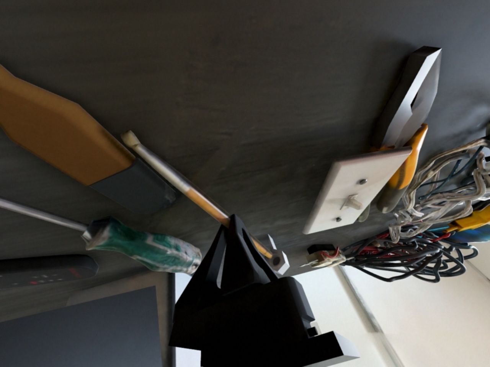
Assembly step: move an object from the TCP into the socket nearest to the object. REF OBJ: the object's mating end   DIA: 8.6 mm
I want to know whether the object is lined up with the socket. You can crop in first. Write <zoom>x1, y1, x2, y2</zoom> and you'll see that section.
<zoom>230, 200, 330, 300</zoom>
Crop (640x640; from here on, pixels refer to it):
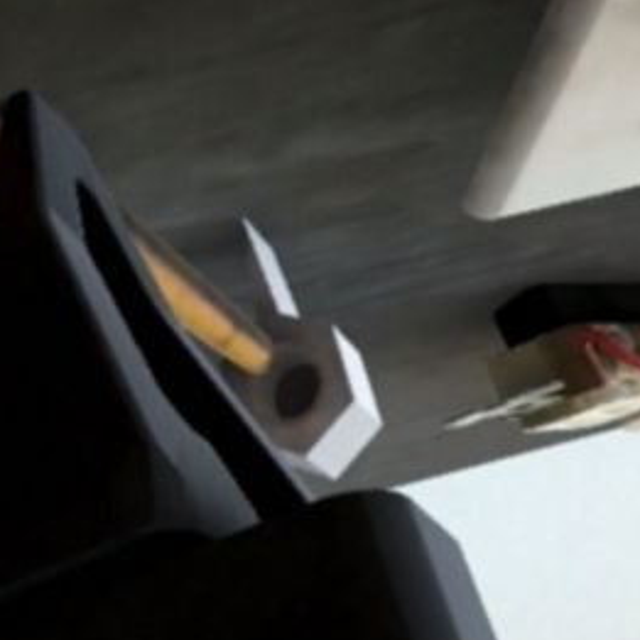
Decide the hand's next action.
Tilt the object's rear end 5° right and 4° toward the bottom of the picture, pivoting on its leading end. Move the object 4.0 mm right and 4.3 mm toward the bottom of the picture. Then push it straight in.
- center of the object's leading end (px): [260, 357]
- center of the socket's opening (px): [284, 380]
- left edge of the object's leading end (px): [244, 359]
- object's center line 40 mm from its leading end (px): [171, 284]
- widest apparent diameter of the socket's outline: 78 px
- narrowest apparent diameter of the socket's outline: 70 px
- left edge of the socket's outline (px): [250, 384]
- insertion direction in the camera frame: [0.42, 0.58, 0.70]
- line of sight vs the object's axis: 29°
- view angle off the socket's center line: 21°
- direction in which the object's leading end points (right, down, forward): [0.50, 0.60, 0.62]
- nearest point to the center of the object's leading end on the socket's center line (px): [282, 377]
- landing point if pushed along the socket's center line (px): [263, 359]
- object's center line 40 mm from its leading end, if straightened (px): [191, 297]
